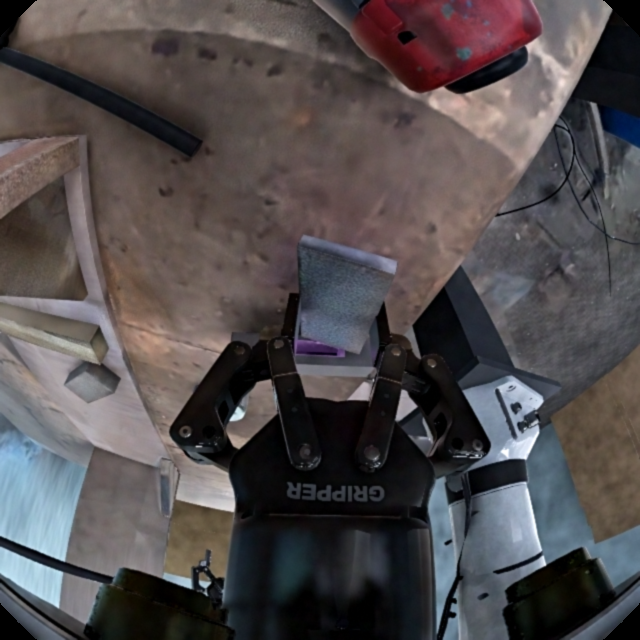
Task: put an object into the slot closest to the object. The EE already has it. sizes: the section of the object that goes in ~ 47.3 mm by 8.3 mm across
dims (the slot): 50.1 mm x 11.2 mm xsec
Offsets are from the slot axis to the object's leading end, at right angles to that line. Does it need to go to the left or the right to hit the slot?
left

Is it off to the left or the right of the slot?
right

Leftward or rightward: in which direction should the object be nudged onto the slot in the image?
Leftward

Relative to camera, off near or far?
Far

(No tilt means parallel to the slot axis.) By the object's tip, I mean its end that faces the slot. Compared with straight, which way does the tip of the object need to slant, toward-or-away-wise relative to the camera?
Away from the camera

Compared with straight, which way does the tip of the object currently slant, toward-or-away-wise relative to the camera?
Toward the camera

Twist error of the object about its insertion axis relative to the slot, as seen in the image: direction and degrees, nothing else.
clockwise 15°

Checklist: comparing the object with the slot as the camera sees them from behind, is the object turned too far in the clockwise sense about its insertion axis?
Yes
